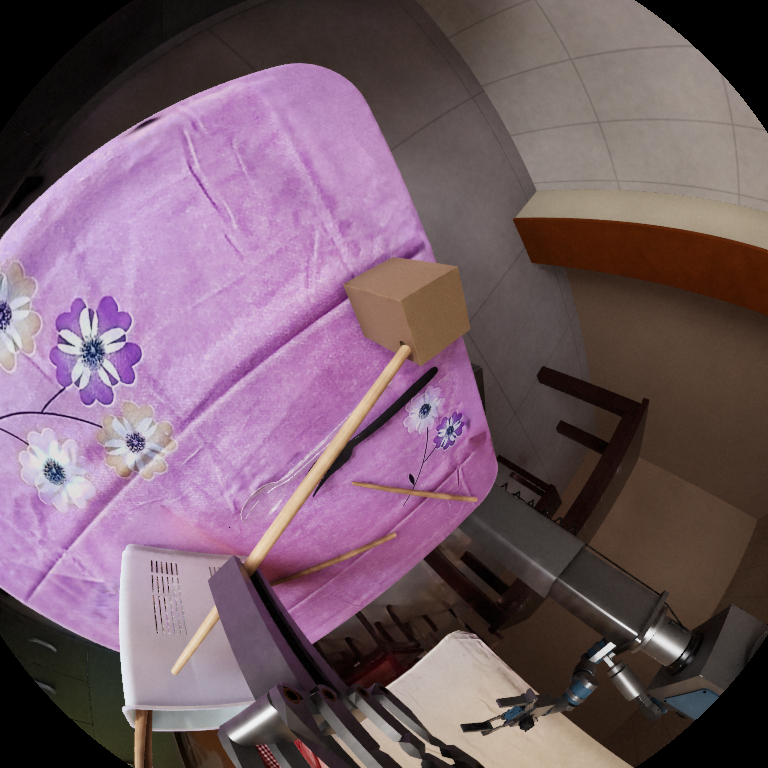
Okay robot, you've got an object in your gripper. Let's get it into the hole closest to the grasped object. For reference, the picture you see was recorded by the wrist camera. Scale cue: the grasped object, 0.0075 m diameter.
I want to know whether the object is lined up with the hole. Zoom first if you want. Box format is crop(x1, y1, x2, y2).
crop(340, 310, 440, 410)
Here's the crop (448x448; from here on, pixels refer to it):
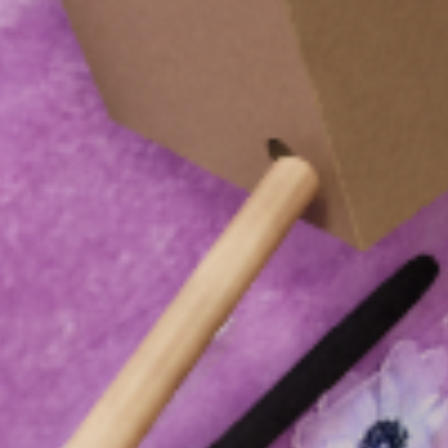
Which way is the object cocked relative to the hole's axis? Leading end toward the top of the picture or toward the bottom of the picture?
up
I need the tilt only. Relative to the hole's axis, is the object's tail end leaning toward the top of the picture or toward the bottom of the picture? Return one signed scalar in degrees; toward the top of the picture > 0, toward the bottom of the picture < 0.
-14
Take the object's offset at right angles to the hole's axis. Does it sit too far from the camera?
No.
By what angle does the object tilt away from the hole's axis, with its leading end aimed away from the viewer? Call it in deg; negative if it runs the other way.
16
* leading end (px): (298, 174)
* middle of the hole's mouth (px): (284, 161)
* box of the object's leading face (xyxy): [276, 154, 321, 193]
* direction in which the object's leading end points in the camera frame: [0.50, -0.69, 0.52]
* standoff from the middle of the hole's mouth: 1.2 mm
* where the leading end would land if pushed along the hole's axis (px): (304, 169)
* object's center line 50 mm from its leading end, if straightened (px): (31, 364)
